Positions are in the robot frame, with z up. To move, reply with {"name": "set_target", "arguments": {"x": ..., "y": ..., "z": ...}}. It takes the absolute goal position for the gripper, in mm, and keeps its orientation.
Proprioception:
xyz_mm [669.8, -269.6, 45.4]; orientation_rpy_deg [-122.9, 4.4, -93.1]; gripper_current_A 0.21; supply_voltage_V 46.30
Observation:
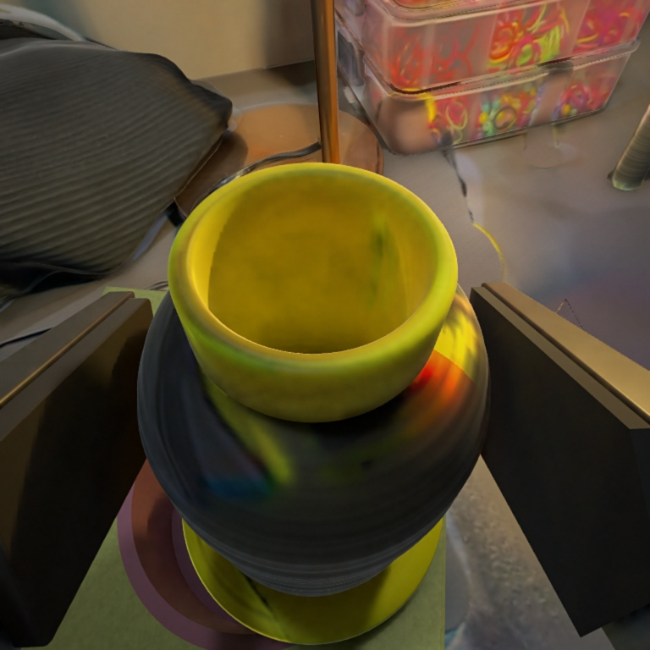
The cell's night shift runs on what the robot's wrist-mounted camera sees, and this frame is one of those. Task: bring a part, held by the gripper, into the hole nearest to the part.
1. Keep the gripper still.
{"name": "set_target", "arguments": {"x": 669.8, "y": -269.6, "z": 45.4}}
